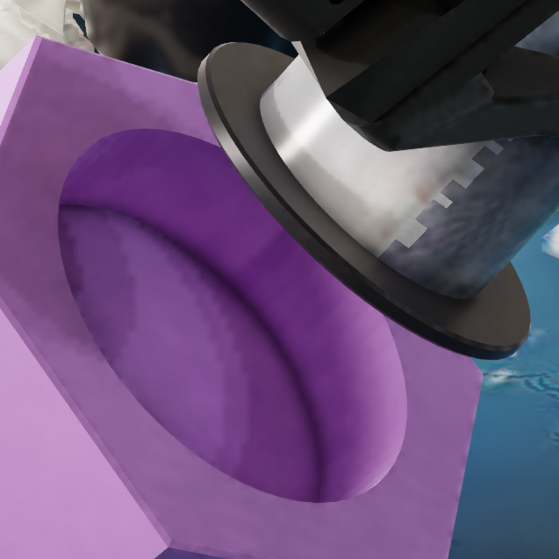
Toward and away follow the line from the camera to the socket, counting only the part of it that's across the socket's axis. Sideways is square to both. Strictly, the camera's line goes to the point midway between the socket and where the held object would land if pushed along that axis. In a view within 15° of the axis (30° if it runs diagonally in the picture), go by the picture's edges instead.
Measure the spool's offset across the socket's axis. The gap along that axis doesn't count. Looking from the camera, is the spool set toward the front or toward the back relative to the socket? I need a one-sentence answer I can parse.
It is set toward the front.
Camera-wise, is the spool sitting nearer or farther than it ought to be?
nearer
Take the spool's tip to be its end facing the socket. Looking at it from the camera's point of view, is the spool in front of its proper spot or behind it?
front
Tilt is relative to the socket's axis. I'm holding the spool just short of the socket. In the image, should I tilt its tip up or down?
Up
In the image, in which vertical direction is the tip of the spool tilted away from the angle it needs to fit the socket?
Down
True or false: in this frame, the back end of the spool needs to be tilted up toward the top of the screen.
False
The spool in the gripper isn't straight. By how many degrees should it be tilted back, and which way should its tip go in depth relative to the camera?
14°, tip away from the camera
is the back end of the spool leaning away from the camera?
yes
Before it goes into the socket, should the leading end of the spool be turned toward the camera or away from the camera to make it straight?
away
